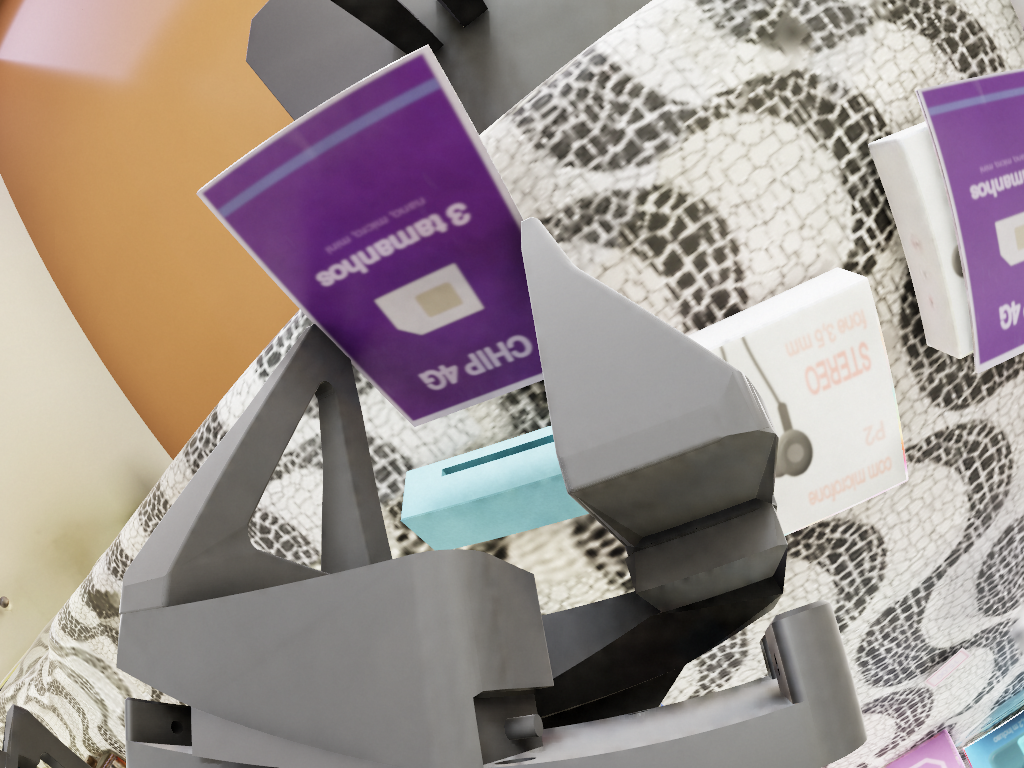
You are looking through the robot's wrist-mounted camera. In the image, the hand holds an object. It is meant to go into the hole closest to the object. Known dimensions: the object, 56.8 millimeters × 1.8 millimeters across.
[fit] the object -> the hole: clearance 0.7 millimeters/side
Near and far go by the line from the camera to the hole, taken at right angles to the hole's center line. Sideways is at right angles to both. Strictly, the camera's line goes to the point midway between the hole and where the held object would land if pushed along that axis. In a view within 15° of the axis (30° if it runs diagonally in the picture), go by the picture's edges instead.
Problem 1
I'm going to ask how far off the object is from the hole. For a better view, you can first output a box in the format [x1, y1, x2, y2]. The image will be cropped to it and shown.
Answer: [230, 0, 750, 520]
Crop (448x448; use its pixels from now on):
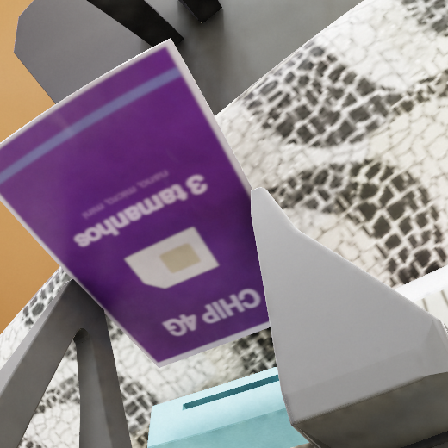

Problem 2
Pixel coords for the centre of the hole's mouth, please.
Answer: [250, 386]

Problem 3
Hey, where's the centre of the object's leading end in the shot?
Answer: [232, 339]

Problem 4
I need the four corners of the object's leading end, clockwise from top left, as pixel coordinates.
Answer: [159, 363], [312, 307], [313, 311], [159, 368]

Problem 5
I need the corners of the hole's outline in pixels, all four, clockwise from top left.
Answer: [182, 404], [323, 359], [324, 365], [182, 410]

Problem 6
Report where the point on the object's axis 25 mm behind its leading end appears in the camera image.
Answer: [196, 290]

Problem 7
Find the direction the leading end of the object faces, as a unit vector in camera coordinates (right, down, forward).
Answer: [0.41, 0.58, 0.71]

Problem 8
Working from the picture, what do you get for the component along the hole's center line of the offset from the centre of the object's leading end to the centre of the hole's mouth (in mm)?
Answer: 26

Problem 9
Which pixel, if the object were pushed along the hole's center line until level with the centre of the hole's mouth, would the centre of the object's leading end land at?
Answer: [262, 384]

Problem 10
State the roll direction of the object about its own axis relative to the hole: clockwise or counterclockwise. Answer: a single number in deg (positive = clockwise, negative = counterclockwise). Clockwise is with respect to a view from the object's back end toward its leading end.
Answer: -1.2

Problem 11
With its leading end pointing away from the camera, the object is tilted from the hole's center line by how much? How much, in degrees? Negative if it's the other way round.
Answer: 5.8

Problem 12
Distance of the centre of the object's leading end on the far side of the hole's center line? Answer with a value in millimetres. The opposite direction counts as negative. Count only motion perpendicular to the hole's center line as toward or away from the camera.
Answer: -3
